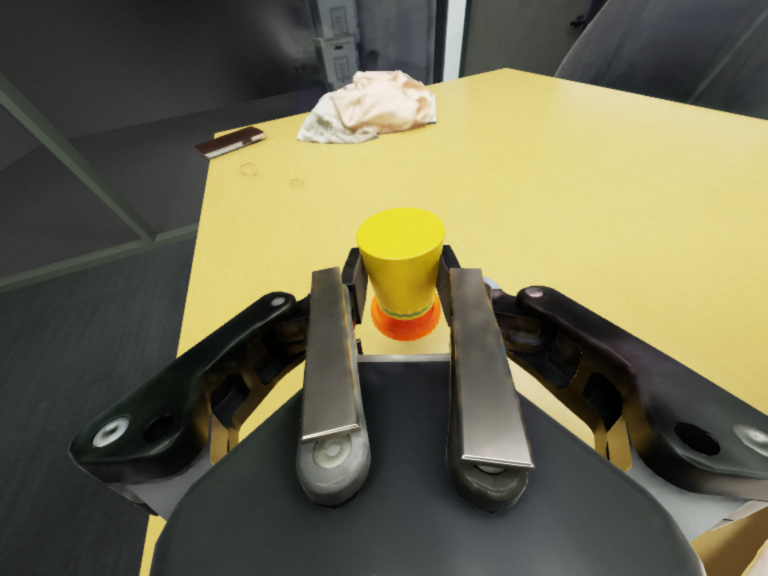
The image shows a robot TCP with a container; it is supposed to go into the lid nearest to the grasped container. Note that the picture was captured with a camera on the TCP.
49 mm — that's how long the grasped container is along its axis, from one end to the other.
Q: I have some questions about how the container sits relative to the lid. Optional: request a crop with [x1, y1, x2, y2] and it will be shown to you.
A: [320, 200, 510, 390]
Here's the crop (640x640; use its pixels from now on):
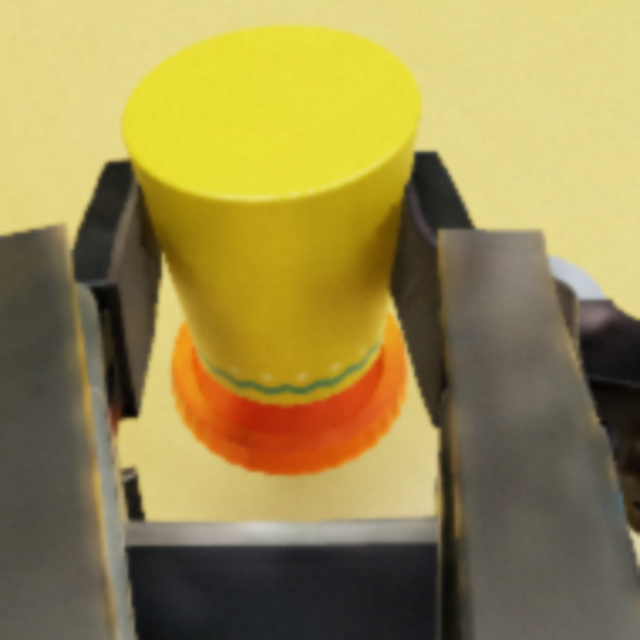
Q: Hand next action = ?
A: Tilt the container's rear end 2.8° towards the camera, pivoting on its lower end. Move the container 9 mm away from the camera. Then guide it straight in.
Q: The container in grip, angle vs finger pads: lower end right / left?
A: Right
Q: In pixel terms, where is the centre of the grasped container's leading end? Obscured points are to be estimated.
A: (287, 328)
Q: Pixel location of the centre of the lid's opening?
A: (286, 351)
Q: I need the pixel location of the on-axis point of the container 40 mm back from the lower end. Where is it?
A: (272, 152)
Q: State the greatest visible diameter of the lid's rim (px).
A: 189 px
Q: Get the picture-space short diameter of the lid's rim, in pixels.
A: 151 px
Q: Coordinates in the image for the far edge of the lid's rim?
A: (283, 279)
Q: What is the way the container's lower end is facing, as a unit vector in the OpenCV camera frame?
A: [0.12, 0.68, 0.73]
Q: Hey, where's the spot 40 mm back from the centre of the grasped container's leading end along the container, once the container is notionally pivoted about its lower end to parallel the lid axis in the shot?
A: (280, 160)
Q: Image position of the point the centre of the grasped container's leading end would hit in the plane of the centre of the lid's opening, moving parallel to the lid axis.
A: (290, 386)
